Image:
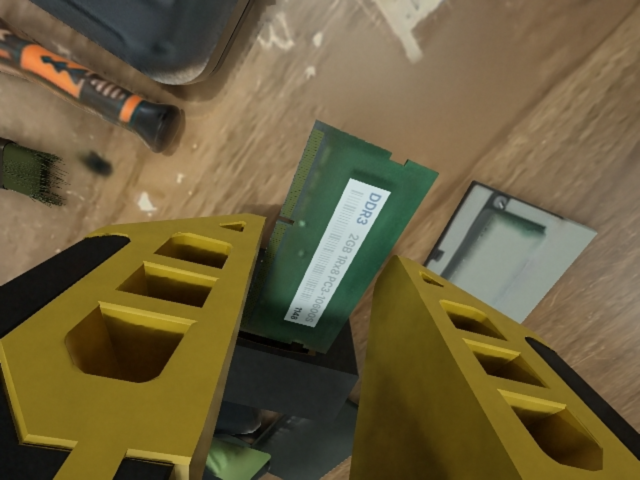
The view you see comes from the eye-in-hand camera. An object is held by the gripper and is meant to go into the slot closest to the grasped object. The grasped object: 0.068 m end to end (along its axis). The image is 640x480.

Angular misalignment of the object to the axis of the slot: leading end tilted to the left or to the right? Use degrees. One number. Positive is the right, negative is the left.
-3
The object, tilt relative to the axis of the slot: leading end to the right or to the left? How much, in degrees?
3° left
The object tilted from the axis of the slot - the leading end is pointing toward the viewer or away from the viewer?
Away
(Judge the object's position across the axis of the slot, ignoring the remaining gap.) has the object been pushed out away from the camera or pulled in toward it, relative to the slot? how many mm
pulled in toward the camera, 8.1 mm
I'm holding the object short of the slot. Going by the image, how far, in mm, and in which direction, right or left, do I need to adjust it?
5.5 mm, left
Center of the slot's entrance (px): [265, 338]
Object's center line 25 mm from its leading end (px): [309, 286]
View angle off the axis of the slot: 48°
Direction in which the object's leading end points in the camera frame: [-0.37, 0.78, 0.51]
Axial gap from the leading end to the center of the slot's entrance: 9.0 mm
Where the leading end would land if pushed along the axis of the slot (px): [273, 360]
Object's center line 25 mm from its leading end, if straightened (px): [307, 279]
